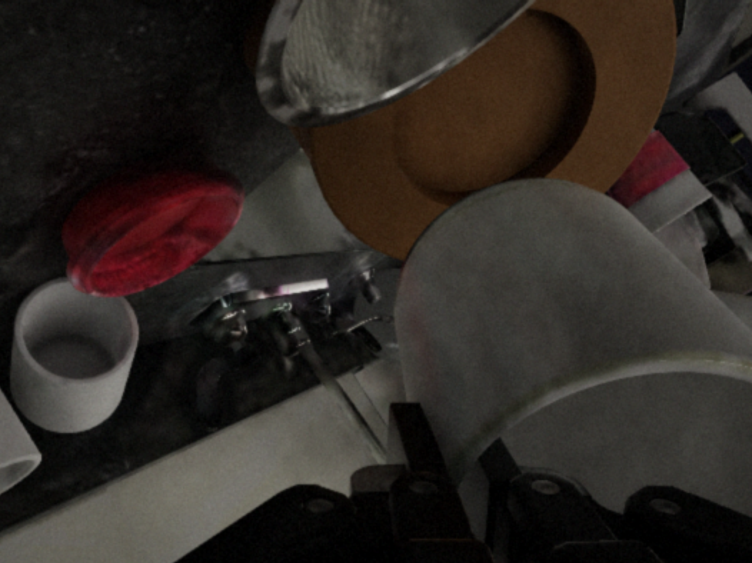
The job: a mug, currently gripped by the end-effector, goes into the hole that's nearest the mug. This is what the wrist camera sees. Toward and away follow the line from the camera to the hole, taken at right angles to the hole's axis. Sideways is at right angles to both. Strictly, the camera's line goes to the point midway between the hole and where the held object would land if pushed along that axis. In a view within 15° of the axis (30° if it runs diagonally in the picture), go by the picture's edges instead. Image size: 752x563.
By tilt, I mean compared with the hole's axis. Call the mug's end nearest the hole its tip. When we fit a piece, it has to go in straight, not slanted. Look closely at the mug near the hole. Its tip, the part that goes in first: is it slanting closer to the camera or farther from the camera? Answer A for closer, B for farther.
B

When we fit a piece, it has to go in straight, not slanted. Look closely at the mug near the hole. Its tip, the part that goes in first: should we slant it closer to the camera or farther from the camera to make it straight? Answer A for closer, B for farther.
A

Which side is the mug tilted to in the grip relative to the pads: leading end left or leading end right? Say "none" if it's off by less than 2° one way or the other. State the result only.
none

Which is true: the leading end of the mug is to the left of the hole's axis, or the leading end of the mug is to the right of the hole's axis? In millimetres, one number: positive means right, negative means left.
-25.3

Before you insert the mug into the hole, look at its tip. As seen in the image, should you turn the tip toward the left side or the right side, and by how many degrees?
The left side, 2 degrees

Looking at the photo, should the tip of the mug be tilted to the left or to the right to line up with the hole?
To the left.
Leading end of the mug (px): (514, 287)
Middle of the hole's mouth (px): (493, 117)
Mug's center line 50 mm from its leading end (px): (564, 392)
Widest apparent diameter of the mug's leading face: 248 px
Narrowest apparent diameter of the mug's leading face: 195 px
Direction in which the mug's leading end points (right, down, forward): [-0.01, -0.58, 0.81]
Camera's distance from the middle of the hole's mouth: 29.7 cm
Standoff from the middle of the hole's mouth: 82.9 mm
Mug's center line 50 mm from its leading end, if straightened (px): (589, 410)
